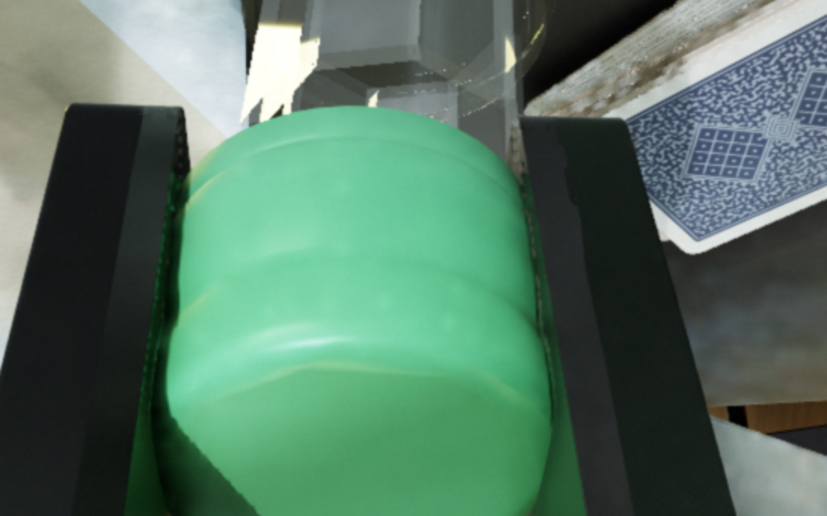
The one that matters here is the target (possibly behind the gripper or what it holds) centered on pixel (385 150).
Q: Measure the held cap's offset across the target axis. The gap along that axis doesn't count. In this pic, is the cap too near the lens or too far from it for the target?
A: Too far

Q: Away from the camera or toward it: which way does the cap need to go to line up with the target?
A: toward

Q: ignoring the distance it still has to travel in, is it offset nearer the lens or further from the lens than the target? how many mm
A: further from the lens, 4 mm

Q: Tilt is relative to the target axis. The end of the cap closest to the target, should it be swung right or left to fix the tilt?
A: It should be swung right.

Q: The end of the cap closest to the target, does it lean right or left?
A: It leans left.

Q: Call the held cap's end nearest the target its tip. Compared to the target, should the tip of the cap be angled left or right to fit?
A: Right.

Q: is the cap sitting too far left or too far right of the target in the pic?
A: too far left

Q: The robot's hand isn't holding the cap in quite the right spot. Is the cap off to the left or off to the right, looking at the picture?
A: It's off to the left.

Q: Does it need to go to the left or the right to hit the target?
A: right

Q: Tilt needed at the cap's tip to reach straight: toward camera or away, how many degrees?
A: Toward, 4°

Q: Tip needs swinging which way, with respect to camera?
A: Toward the camera.
